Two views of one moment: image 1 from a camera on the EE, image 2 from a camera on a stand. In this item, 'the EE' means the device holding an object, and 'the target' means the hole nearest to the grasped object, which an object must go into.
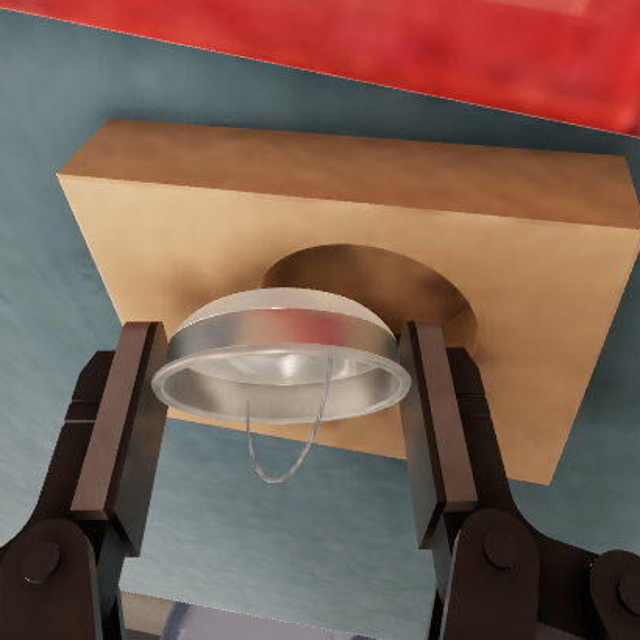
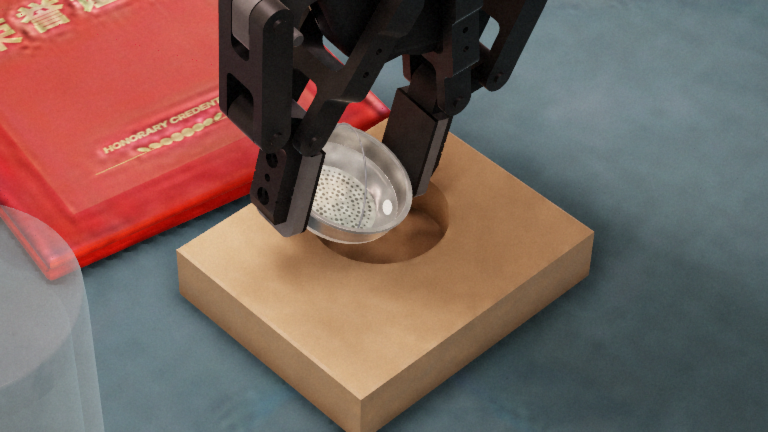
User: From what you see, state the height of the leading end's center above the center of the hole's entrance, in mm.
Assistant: 9.1
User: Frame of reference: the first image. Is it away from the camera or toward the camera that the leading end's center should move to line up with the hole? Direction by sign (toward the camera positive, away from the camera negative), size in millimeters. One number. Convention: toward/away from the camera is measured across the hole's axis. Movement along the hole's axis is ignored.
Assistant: -5.8
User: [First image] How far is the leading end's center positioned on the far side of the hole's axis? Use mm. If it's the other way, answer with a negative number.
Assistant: -5.8
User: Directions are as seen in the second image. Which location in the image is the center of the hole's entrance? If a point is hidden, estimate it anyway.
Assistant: [379, 213]
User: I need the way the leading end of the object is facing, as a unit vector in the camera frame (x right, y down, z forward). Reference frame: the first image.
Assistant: [-0.03, -0.83, 0.56]
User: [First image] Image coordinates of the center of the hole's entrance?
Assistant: [363, 325]
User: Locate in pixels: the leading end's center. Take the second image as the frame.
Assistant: [331, 202]
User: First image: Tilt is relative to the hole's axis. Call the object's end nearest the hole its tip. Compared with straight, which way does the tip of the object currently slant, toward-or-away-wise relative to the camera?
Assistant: Toward the camera
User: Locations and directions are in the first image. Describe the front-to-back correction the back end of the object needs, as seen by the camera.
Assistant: Leaning toward the camera
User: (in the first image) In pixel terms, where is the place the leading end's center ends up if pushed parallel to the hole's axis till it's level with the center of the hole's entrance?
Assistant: [295, 290]
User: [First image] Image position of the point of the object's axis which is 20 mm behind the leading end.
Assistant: [282, 419]
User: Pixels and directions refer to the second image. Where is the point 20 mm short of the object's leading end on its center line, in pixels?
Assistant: [351, 167]
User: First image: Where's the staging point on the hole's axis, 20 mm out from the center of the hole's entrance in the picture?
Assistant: [346, 402]
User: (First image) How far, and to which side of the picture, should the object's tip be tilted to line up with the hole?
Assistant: 16° to the right
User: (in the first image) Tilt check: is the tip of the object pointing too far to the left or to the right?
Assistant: left
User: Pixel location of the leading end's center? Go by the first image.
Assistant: [284, 321]
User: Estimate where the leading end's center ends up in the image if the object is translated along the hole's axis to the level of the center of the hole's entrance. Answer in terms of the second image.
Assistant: [331, 219]
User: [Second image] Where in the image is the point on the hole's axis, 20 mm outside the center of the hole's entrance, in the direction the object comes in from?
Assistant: [380, 173]
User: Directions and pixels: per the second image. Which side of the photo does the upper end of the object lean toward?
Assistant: The right.
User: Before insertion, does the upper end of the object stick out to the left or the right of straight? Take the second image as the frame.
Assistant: right
